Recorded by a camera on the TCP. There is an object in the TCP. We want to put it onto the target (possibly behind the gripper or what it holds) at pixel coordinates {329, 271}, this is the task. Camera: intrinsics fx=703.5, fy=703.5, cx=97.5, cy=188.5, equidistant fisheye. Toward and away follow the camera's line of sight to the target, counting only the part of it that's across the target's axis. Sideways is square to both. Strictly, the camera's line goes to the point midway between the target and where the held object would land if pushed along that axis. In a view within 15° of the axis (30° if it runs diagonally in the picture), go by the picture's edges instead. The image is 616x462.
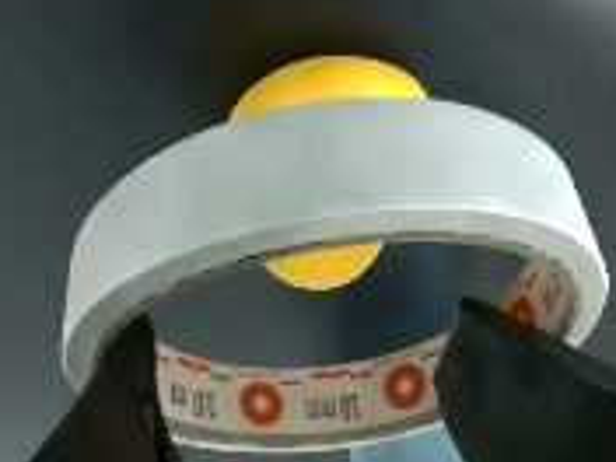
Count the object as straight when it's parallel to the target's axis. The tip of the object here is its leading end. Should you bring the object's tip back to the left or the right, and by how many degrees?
The left, 5.0°
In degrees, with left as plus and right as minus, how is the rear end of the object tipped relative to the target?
+5.0°
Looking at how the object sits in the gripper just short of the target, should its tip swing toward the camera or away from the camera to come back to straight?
Its tip should swing 4.8° away from the camera.
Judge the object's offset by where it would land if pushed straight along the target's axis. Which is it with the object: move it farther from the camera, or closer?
Move it farther from the camera, 6.4 mm.
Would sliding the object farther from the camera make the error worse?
No
